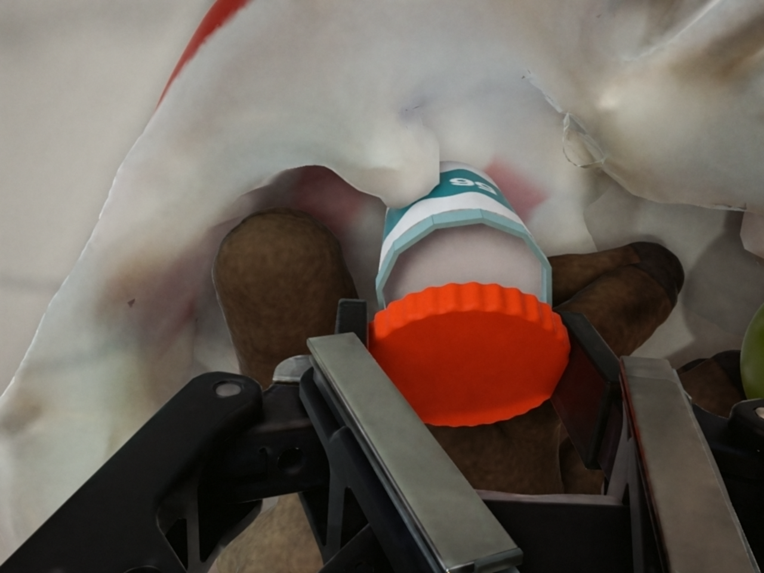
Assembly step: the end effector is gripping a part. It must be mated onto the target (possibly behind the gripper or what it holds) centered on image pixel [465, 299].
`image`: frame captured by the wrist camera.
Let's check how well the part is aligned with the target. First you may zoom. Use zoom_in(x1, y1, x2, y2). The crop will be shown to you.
zoom_in(280, 163, 690, 573)
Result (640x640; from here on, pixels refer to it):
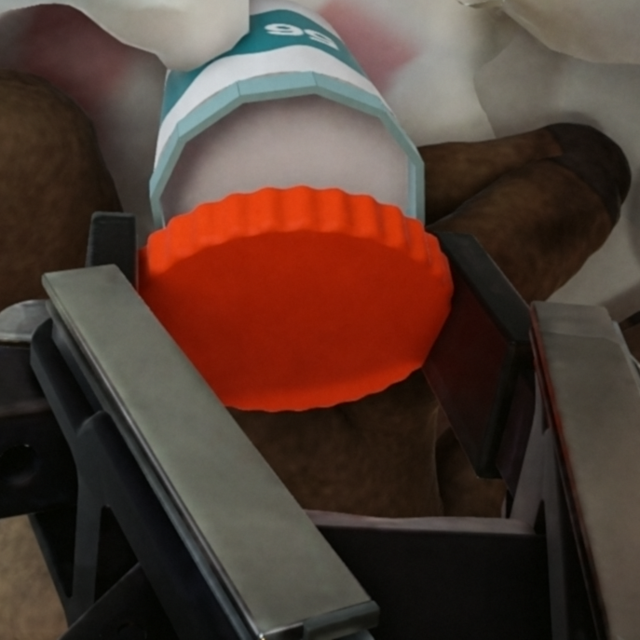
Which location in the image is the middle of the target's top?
[288, 212]
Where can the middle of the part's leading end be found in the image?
[283, 290]
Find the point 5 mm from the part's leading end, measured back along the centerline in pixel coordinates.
[286, 315]
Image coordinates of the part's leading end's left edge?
[127, 310]
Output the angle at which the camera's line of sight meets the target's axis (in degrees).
32.4 deg
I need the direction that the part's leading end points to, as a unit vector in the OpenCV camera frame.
[0.00, -0.75, 0.66]
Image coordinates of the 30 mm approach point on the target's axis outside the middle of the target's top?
[316, 324]
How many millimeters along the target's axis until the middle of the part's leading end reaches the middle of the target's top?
9.6 mm
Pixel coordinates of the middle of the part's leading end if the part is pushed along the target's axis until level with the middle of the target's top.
[276, 256]
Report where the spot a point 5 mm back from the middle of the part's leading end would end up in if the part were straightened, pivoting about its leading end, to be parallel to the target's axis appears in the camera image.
[287, 308]
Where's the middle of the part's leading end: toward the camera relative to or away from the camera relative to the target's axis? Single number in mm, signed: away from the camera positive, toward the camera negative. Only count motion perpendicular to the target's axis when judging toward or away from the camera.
8.2
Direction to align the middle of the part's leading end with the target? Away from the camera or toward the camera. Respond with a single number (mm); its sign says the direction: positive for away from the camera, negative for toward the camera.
-8.2
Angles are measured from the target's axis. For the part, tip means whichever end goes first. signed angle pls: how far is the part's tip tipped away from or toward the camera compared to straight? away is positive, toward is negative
-17.3°
